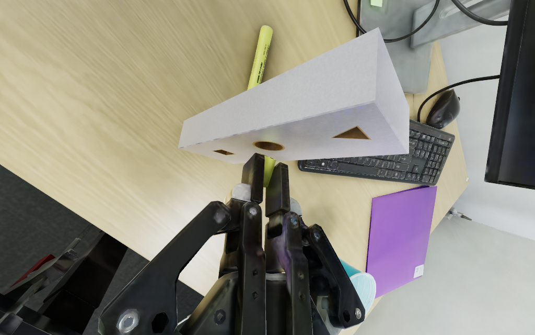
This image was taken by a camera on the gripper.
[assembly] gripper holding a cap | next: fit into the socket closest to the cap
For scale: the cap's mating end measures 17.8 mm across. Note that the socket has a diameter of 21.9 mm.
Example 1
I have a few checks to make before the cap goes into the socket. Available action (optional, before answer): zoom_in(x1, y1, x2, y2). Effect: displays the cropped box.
zoom_in(210, 120, 310, 220)
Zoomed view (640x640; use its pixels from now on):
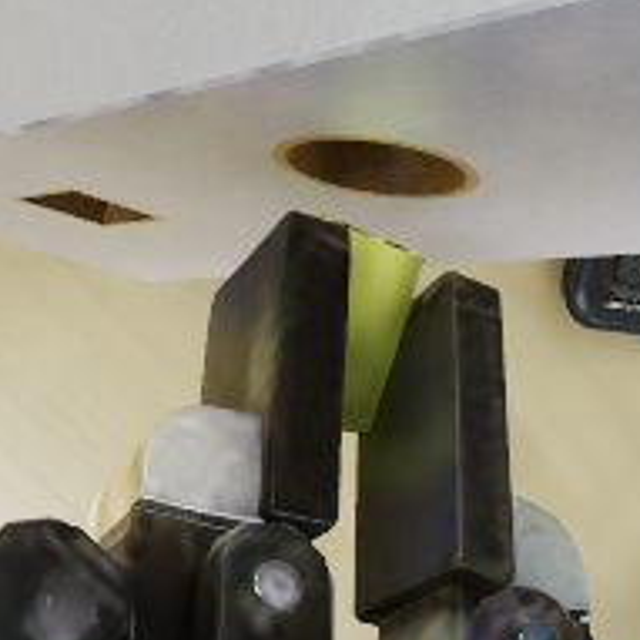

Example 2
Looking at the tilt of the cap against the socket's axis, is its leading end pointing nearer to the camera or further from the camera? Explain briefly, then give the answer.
If it were straight, the cap would be seen about 77° from end-on
It's seen about 92° from end-on
Its tail end leans 92 - 77 = 15° further from the camera, so its leading end points nearer to the camera
Answer: Nearer

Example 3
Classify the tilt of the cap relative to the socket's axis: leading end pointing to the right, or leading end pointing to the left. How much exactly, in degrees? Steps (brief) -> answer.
Leading end at x=370, y=235
10 mm back along its center line: x=339, y=310
If it were straight, that would be at x=358, y=315
The difference has a component of 19.9 px to the left
At about 8.24 px/mm, that's 19.9 / 8.24 = 2.4 mm
Its tail end leans asin(2.4 / 10) = 14° that way, so its leading end points to the right
Answer: 14° right
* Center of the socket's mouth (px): x=376, y=169
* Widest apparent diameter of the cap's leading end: 121 px
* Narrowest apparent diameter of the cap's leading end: 5 px
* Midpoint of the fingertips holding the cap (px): x=356, y=288
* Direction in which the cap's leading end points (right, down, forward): [0.37, -0.92, -0.10]
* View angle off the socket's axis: 74°
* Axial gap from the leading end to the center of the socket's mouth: 7.0 mm
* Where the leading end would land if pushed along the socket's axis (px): x=377, y=179
